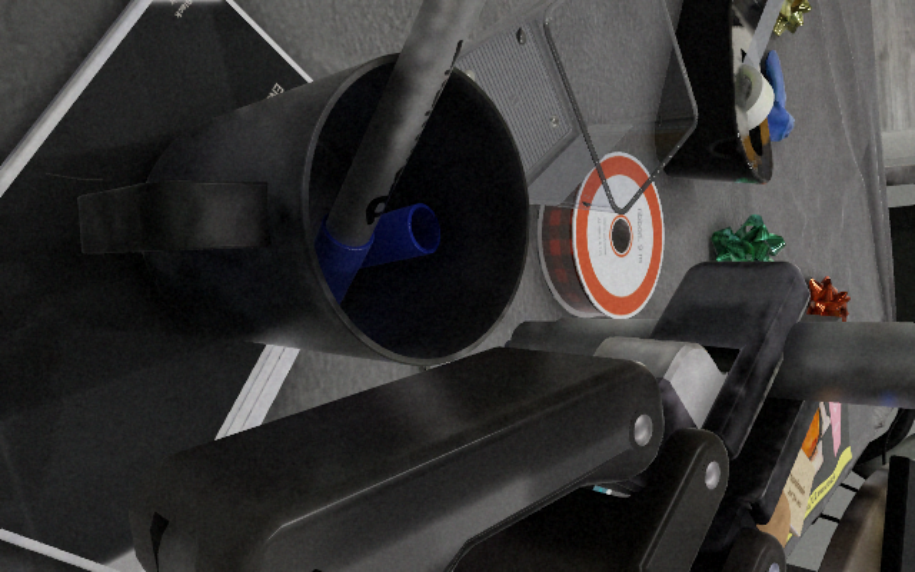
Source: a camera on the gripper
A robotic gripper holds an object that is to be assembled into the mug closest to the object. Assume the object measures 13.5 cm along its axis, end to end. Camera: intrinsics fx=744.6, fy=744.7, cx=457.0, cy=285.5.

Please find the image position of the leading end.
[506, 347]
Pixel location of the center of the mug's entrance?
[433, 210]
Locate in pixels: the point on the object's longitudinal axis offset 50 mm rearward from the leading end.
[694, 355]
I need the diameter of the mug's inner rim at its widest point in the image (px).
298 px
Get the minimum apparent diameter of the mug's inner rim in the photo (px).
217 px
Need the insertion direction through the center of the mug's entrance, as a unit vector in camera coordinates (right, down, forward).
[-0.71, 0.00, 0.70]
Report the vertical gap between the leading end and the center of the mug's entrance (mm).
27 mm
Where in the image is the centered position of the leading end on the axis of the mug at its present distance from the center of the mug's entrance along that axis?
[509, 203]
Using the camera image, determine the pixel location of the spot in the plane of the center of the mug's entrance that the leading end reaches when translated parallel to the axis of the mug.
[429, 341]
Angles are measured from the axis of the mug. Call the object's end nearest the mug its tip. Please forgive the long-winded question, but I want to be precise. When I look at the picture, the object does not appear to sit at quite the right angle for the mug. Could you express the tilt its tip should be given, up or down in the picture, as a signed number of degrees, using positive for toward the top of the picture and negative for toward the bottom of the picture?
+2°
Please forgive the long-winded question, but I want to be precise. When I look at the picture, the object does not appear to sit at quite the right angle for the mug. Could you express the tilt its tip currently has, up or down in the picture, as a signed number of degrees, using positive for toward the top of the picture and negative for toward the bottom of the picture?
-2°
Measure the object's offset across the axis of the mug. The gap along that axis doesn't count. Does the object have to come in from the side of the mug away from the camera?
No
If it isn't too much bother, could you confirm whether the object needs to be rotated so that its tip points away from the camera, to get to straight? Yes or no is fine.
No
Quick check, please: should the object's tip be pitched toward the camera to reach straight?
Yes
